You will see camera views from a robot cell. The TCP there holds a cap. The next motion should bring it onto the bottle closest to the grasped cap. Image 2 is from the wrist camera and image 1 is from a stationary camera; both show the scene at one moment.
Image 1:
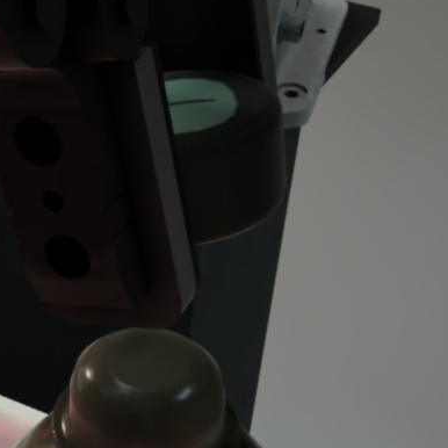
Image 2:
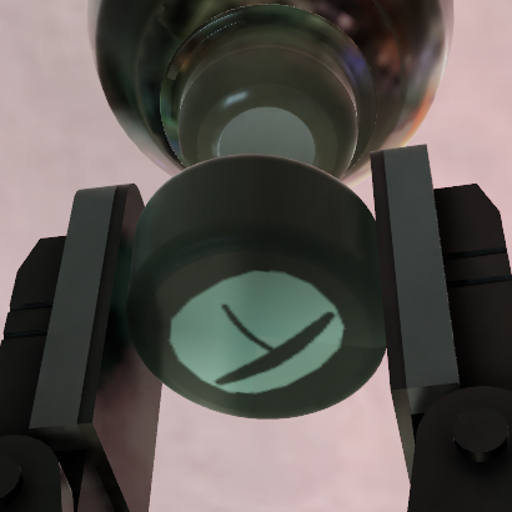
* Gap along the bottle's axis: 32.8 mm
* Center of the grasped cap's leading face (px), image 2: (260, 245)
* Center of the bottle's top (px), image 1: (149, 362)
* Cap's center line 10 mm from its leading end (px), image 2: (256, 302)
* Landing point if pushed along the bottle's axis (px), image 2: (269, 127)
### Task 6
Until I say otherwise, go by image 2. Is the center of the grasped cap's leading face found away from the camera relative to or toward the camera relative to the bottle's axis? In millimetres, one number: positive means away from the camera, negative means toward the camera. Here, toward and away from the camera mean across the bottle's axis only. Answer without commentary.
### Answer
-3.6
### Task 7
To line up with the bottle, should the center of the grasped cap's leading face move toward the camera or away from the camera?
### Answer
Away
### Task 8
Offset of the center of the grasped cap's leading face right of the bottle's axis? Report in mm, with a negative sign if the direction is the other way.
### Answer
0.2
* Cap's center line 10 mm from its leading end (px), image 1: (178, 139)
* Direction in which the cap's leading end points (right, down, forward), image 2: [0.05, -0.53, 0.85]
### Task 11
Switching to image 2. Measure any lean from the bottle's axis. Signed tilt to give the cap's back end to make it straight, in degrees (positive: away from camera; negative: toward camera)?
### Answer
-10°
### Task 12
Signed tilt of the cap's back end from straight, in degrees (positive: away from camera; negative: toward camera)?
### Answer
+10°
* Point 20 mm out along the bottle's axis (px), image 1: (157, 264)
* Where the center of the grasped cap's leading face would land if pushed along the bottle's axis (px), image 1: (165, 372)
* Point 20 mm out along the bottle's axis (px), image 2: (260, 218)
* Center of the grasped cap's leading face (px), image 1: (182, 203)
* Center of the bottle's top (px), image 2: (266, 150)
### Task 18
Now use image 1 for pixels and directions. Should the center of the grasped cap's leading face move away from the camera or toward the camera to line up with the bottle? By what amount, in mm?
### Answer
Away, 2.2 mm
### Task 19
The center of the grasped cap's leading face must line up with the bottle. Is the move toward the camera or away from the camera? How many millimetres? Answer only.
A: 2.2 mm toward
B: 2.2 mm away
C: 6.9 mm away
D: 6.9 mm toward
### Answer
B
